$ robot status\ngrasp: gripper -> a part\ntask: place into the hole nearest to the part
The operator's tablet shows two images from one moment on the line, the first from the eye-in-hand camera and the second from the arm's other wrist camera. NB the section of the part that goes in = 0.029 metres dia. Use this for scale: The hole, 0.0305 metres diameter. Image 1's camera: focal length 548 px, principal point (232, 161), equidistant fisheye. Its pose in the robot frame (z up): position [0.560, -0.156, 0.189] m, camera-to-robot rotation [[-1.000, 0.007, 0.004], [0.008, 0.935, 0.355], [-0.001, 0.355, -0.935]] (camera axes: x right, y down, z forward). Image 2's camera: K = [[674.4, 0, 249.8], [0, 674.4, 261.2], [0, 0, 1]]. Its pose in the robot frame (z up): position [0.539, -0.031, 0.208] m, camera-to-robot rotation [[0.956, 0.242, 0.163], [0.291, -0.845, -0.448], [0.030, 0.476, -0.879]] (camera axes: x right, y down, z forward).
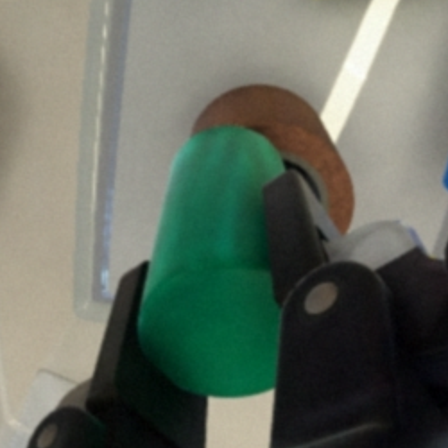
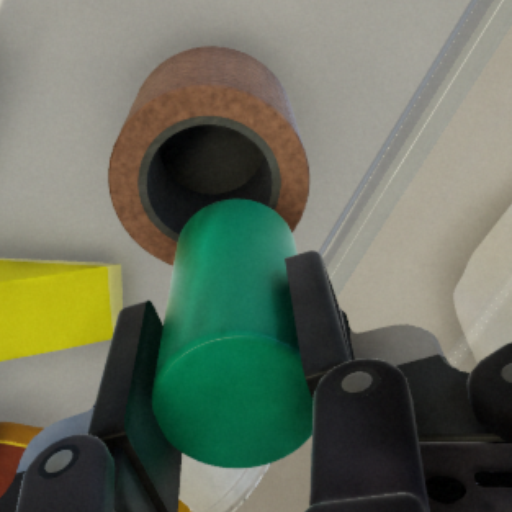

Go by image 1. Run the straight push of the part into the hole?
Not yet. Move the part 10 mm to the right and 13 mm further from the camera. Then slide it straight in.
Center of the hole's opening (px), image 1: (265, 209)
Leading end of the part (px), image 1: (227, 178)
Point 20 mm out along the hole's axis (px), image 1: (270, 246)
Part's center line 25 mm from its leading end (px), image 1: (227, 226)
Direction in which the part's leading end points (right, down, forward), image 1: [-0.01, -0.37, 0.93]
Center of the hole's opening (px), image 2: (209, 186)
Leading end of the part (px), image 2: (236, 251)
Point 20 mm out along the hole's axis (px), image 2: (207, 220)
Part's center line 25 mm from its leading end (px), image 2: (236, 303)
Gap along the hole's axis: 7 mm
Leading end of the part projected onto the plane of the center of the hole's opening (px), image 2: (235, 239)
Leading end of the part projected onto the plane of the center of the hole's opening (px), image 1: (227, 168)
